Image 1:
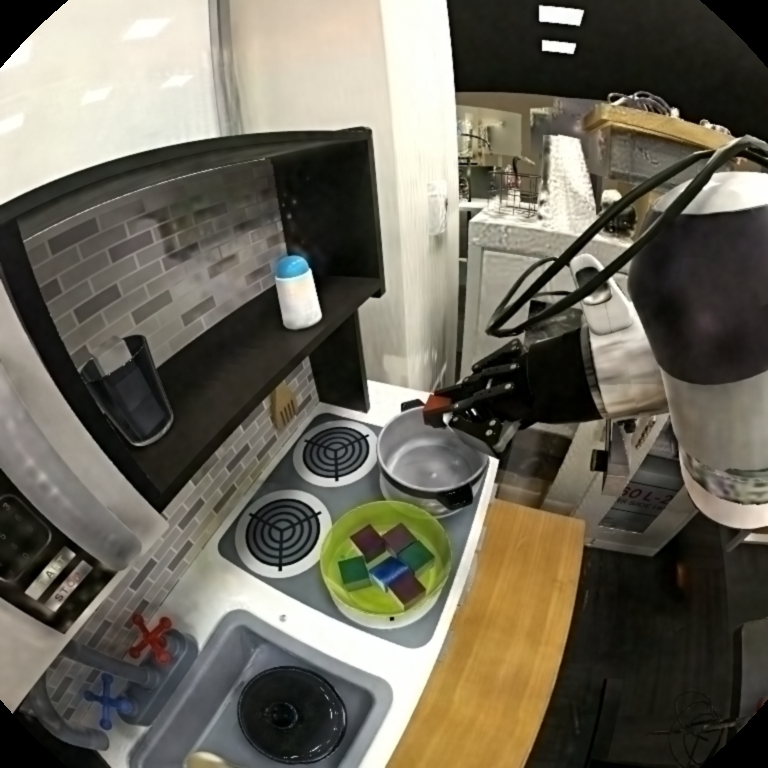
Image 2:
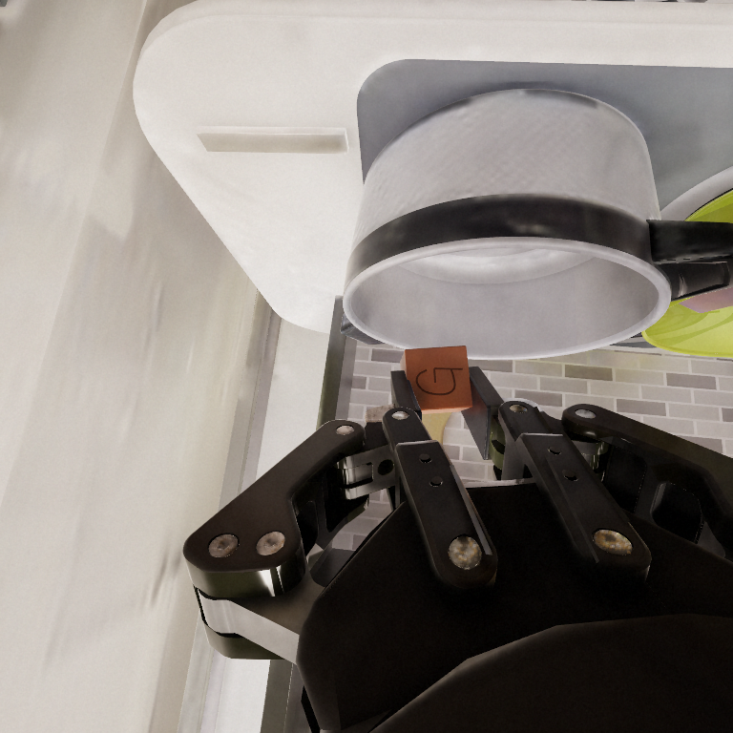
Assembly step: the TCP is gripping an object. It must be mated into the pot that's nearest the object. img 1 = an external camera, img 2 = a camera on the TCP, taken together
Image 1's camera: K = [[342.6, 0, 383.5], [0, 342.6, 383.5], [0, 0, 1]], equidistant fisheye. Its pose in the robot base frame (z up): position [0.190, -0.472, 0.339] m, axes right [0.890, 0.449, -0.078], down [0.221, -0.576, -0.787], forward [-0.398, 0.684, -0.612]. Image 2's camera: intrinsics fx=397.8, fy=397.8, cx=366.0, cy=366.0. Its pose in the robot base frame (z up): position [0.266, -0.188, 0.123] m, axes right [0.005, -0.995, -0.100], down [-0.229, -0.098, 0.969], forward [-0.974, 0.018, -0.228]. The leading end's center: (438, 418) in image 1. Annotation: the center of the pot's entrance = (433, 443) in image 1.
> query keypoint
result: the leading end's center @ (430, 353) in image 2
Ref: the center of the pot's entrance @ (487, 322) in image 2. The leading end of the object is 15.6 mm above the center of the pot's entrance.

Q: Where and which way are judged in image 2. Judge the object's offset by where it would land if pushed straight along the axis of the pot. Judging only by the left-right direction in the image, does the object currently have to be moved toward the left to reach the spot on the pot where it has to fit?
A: No
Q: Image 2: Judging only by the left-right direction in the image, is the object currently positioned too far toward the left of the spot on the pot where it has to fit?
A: Yes
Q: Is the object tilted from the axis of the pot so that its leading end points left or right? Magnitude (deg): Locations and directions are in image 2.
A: 8.6° left
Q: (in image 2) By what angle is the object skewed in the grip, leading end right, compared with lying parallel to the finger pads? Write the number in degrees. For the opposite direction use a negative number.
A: -0.6
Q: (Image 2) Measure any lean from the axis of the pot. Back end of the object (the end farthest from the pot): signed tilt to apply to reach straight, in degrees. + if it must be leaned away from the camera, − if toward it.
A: -4.3°
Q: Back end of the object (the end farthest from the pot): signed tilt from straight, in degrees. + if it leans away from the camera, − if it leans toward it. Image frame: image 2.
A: 4.3°
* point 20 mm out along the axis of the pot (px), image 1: (433, 430)
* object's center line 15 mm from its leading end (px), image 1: (437, 410)
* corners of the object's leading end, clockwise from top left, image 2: (404, 348), (466, 344), (453, 357), (399, 361)
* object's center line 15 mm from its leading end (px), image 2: (434, 388)
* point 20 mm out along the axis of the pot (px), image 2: (486, 367)
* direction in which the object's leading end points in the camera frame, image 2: [-0.06, -0.98, 0.19]
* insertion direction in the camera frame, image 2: [0.10, -0.97, 0.23]
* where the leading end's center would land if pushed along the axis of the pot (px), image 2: (433, 319)
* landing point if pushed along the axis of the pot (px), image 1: (438, 428)
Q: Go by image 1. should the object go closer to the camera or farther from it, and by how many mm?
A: closer to the camera, 22.6 mm
